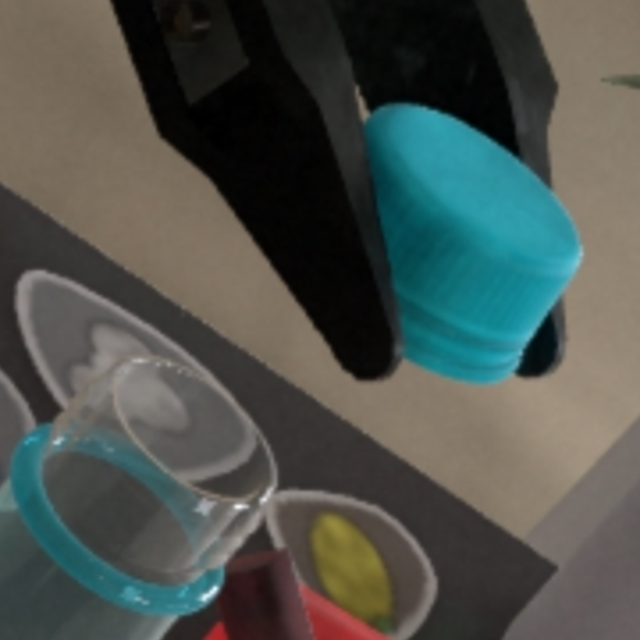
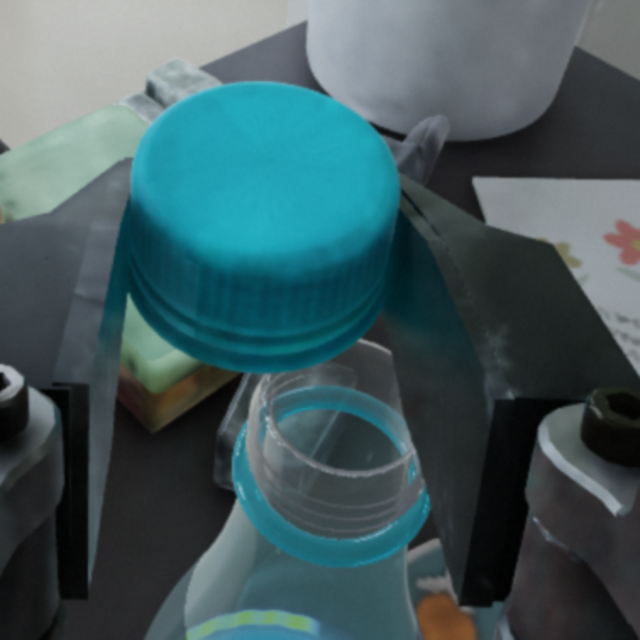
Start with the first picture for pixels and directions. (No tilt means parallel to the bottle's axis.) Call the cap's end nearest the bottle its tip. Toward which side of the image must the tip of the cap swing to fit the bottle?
Left
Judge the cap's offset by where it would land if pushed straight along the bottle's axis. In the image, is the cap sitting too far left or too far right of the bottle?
Right
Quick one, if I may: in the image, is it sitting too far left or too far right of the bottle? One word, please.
right
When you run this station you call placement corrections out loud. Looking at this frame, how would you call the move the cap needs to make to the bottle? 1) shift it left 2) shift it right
1
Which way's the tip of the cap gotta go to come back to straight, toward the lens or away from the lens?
Away
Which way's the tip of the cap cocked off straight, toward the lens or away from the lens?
Toward
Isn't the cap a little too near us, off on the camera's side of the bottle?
No
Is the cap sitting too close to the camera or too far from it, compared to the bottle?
Too far
